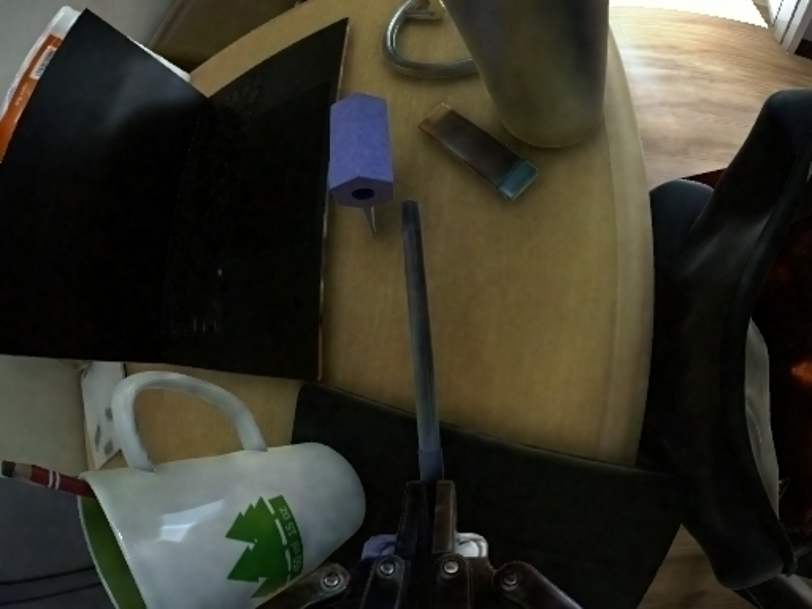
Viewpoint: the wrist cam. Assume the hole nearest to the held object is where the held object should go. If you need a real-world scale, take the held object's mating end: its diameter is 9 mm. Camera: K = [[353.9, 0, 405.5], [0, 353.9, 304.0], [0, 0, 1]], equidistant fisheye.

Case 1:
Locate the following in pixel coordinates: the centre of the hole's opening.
[363, 194]
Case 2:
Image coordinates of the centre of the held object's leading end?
[408, 202]
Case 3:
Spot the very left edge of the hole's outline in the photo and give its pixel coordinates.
[351, 195]
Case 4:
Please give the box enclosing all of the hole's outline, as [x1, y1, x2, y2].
[351, 188, 375, 199]
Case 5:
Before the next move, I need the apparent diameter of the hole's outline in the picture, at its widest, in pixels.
24 px
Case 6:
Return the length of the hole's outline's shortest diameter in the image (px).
11 px
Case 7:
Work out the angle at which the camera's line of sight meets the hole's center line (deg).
61 deg
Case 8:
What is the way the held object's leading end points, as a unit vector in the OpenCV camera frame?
[-0.08, -0.98, 0.18]
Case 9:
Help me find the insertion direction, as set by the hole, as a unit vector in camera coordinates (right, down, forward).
[-0.09, -0.98, 0.18]
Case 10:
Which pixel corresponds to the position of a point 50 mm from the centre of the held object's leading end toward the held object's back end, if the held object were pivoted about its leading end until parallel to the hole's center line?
[418, 308]
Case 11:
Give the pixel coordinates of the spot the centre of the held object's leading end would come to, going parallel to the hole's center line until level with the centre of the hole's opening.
[406, 183]
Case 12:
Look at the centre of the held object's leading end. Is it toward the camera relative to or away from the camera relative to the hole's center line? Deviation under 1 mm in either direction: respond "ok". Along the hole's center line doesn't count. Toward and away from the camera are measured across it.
Toward
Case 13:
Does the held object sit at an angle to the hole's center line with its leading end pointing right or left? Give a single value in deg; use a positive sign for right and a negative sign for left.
0
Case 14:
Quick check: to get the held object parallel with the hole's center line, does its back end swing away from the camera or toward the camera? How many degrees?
0 deg
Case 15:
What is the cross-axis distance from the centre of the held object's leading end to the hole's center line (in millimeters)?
23 mm
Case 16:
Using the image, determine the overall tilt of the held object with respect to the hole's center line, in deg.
0 deg
